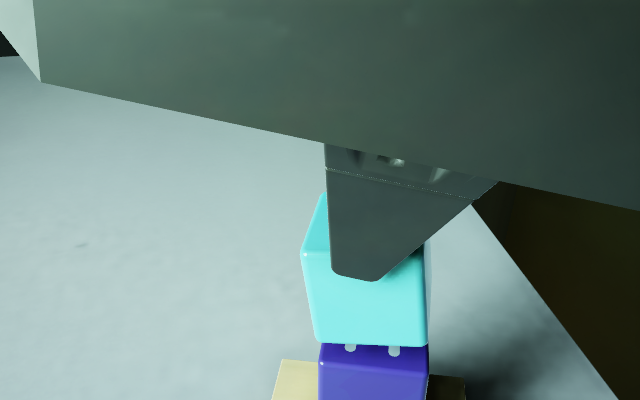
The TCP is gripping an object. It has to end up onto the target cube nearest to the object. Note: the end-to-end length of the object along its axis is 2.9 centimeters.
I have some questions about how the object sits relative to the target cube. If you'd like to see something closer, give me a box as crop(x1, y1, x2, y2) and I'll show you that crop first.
crop(280, 210, 470, 400)
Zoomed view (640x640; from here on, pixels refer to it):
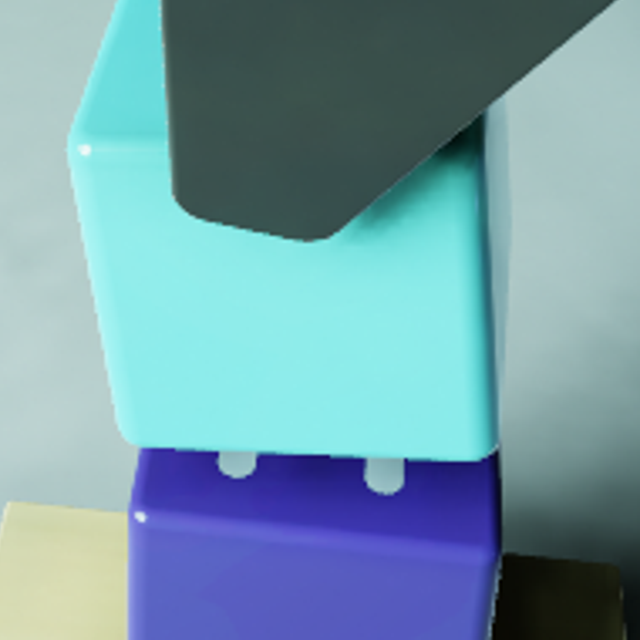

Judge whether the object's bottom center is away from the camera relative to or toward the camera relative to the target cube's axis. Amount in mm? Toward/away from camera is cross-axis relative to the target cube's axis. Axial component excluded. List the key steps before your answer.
Bottom at [324, 331], target cube at [324, 403]
Gap along the axis ≈ 7.5 mm
Pushed straight on, it lands at [319, 399]
Its miss has a component of 3.3 px away from the camera
Scale that way ≈ 8.46 px/mm
Offset = 3.3 / 8.46 = 0.4 mm
So: Away, 0.4 mm

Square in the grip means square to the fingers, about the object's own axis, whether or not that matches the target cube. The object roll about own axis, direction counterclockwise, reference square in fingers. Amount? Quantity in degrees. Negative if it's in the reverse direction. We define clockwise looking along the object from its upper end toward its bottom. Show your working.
Across its bottom, its midline runs from [149, 326] to [507, 336]
Square in the fingers, that would run from [148, 333] to [507, 329]
So it's rolled about 3° clockwise
So: -3

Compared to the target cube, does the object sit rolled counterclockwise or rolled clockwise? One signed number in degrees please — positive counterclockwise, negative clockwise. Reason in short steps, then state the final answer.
Across its bottom, its midline runs from [149, 326] to [507, 336]
Matched to the target cube, that would run from [148, 332] to [507, 330]
So it's rolled about 3° clockwise
So: -3

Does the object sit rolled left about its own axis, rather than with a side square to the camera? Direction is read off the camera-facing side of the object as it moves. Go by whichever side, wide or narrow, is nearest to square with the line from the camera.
Yes

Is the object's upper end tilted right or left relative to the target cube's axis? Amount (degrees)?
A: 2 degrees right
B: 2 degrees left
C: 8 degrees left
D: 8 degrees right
C

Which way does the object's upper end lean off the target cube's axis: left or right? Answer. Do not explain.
Left
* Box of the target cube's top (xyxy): [123, 271, 505, 559]
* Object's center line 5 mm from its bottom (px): [319, 283]
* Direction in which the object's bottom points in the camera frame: [0.13, 0.85, 0.51]
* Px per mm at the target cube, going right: 12.1
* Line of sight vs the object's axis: 48 degrees
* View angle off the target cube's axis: 47 degrees
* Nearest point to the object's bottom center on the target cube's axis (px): [329, 335]
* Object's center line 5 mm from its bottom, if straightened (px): [328, 283]
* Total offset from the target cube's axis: 0.6 mm
